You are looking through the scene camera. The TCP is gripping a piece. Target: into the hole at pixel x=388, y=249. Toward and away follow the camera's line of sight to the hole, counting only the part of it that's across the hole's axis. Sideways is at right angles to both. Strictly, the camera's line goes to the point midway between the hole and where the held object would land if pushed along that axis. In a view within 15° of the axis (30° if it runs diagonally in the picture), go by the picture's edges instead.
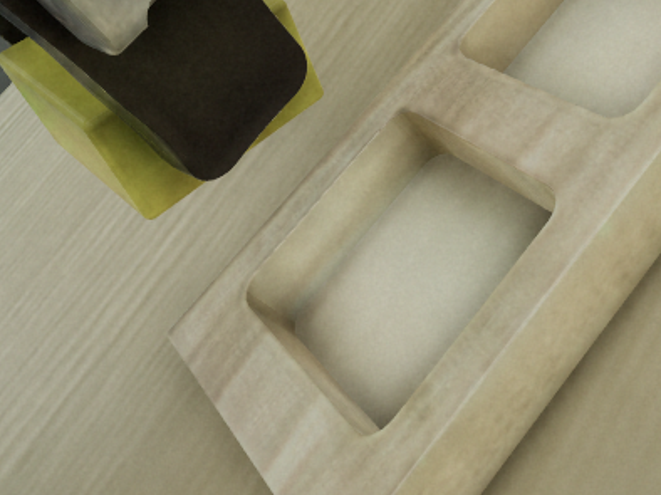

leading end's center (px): (190, 121)
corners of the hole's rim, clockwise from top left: (402, 103), (570, 197), (368, 448), (236, 292)
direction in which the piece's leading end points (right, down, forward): [0.20, 0.74, 0.65]
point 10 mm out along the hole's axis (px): (345, 212)
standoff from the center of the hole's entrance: 18.2 mm
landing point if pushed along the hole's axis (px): (269, 186)
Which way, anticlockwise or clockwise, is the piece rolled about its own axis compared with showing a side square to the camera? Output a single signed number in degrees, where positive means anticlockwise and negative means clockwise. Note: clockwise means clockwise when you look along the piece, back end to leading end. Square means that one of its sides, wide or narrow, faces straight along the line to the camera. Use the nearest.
15
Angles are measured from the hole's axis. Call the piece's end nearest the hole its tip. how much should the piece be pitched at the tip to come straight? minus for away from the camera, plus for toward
+6°
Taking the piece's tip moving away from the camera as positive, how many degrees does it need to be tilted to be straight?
-6°
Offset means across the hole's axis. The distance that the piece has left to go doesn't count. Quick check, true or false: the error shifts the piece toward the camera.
False
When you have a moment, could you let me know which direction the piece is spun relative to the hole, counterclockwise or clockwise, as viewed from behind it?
Counterclockwise
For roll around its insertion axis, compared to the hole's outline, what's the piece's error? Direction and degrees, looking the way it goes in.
Counterclockwise 6°
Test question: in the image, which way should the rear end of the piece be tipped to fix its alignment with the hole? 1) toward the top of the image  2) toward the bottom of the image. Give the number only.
2
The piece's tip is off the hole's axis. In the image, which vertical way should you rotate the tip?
Up
